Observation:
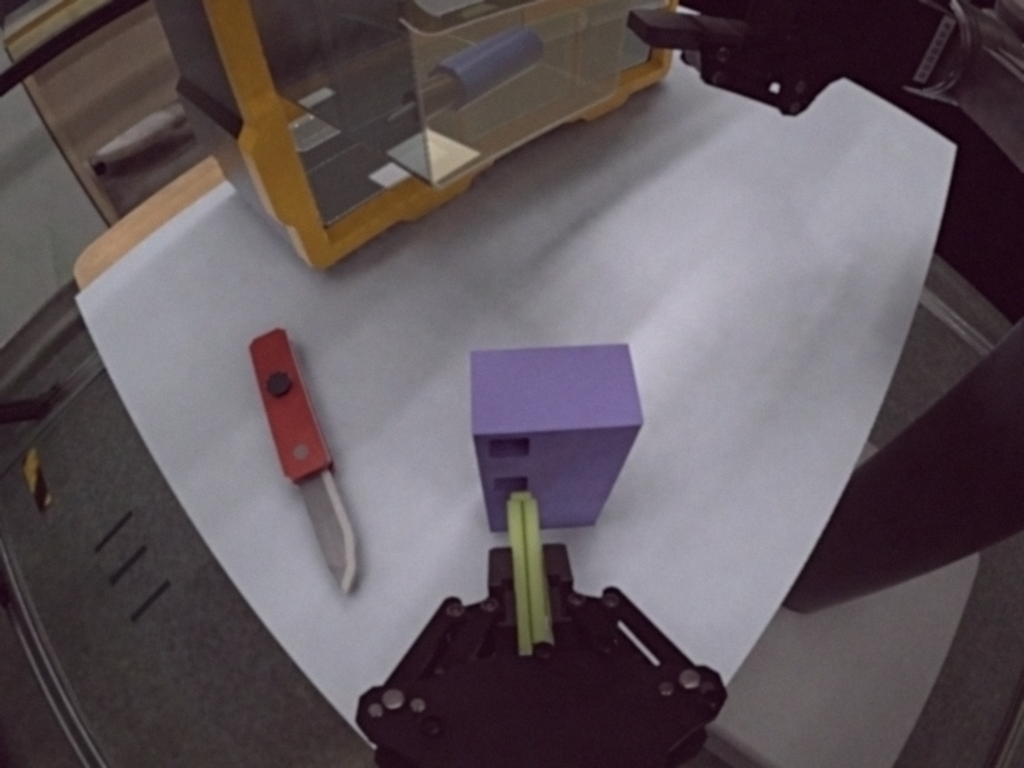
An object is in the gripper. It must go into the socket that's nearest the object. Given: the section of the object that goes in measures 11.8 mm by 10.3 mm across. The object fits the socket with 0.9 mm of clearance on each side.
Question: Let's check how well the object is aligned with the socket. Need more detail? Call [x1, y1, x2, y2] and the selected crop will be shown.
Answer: [450, 460, 620, 630]
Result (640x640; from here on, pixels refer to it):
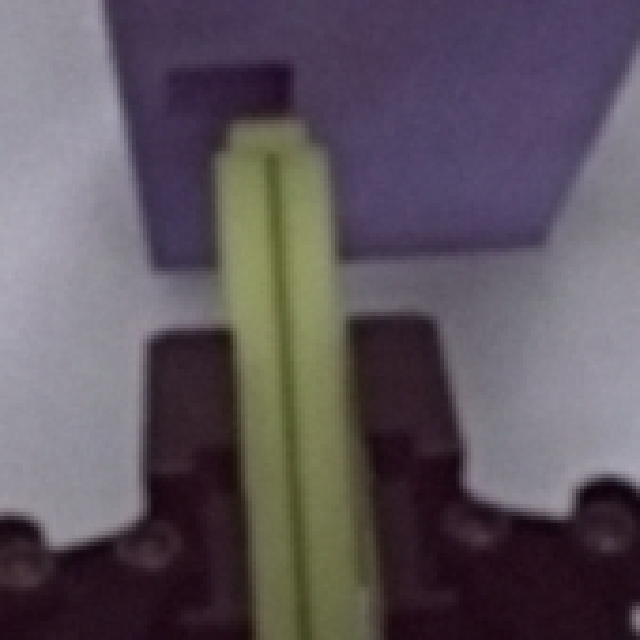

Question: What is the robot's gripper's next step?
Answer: Move the object 3.3 mm left and 6.6 mm to the near side. Then push it straight in.

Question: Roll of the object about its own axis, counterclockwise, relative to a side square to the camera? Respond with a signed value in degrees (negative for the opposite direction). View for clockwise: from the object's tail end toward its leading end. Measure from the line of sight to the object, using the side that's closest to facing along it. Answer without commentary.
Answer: -1

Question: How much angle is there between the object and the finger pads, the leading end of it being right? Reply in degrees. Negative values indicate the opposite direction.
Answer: 0

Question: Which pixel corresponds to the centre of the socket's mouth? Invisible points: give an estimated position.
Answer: (227, 90)

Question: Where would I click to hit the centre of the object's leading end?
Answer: (265, 135)

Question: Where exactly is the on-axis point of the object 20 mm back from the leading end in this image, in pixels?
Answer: (279, 339)

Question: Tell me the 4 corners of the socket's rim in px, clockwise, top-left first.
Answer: (159, 68), (294, 61), (291, 111), (165, 118)

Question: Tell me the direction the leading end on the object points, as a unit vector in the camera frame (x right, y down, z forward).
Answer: [-0.06, -0.87, 0.50]

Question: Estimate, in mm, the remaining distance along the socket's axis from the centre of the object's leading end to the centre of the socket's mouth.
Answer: 2.3 mm

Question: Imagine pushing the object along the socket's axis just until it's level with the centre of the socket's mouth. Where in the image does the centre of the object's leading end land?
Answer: (264, 112)

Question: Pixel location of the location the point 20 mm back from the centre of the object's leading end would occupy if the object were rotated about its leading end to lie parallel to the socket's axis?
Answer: (279, 338)

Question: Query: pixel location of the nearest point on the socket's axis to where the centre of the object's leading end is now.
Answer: (229, 114)
